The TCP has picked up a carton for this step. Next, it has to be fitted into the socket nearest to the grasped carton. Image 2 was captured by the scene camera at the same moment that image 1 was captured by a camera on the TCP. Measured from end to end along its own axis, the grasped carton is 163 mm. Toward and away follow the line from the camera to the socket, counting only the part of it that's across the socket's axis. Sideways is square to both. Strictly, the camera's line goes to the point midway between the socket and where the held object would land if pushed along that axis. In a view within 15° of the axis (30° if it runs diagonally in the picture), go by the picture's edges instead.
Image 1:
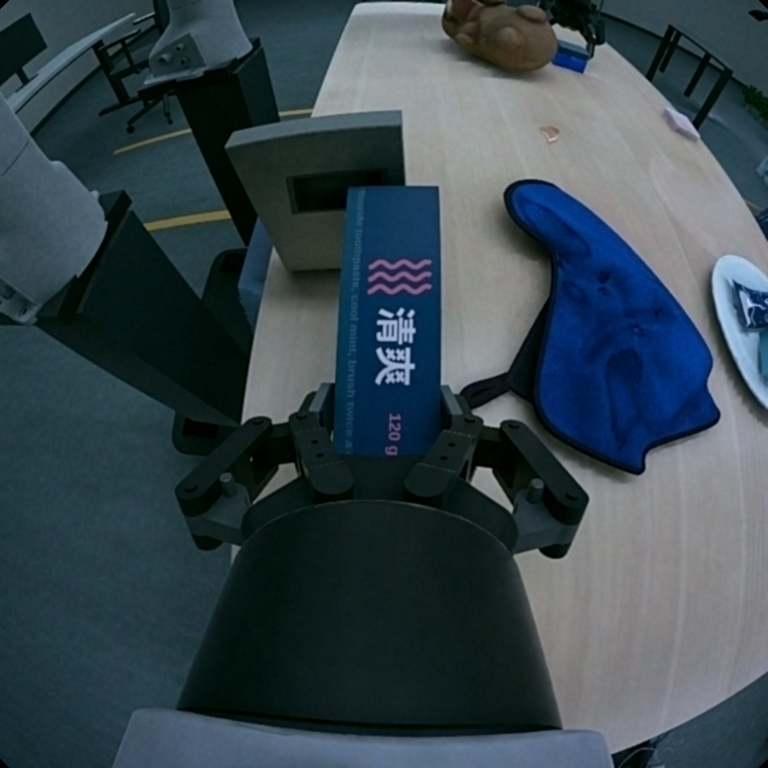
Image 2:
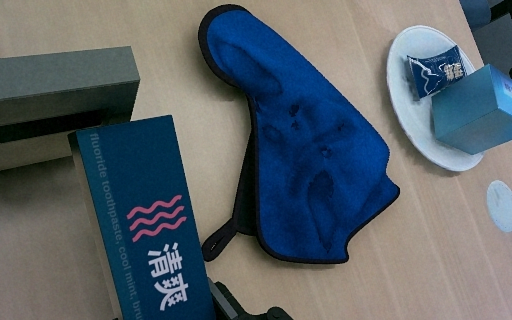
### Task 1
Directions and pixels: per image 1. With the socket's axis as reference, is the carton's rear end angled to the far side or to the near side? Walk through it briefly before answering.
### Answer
If it were straight, the carton would be seen about 42° from end-on
It's seen about 56° from end-on
Its rear end leans 56 - 42 = 14° to the far side, so its leading end points to the near side
Answer: Far side
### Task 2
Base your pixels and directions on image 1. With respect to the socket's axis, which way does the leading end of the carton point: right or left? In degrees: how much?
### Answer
Left, 2°
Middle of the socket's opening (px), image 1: x=336, y=192
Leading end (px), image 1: x=391, y=198
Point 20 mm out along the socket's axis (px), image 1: x=331, y=214
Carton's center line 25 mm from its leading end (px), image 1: x=389, y=233
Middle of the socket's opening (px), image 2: x=52, y=126
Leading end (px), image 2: x=119, y=124
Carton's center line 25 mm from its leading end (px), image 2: x=129, y=165
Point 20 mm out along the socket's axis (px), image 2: x=62, y=161
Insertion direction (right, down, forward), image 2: [-0.30, -0.95, 0.08]
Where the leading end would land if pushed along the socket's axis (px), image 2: x=117, y=116
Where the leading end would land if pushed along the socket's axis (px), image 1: x=391, y=193
